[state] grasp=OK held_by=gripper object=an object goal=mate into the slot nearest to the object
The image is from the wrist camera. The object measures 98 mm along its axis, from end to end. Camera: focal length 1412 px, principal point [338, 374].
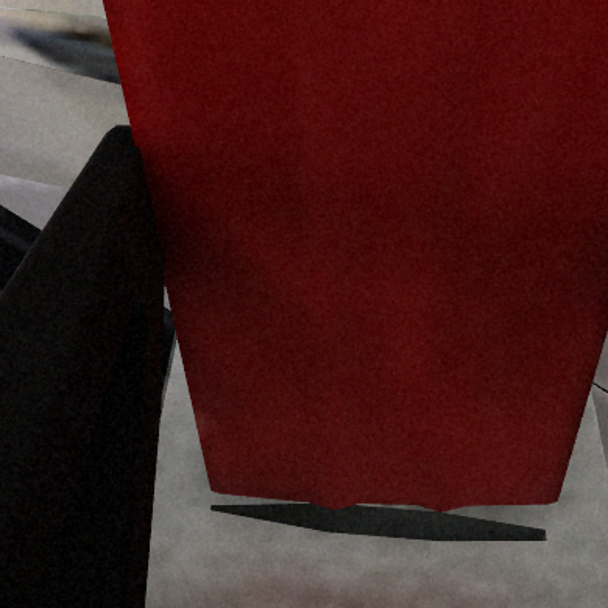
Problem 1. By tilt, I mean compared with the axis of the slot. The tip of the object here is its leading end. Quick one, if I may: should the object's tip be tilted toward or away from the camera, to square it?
Toward
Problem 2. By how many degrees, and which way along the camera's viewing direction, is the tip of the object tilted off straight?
25° away from the camera
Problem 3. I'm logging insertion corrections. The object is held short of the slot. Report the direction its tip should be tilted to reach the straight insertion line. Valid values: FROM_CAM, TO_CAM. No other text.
TO_CAM
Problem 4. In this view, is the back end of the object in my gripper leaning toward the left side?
Yes
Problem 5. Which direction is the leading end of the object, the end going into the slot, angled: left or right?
right
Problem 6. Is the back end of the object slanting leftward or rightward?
It slants leftward.
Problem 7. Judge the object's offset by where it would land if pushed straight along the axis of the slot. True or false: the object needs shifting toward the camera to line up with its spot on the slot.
False
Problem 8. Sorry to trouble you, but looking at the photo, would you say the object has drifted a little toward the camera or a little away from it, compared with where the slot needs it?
toward
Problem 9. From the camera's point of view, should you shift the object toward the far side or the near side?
The far side
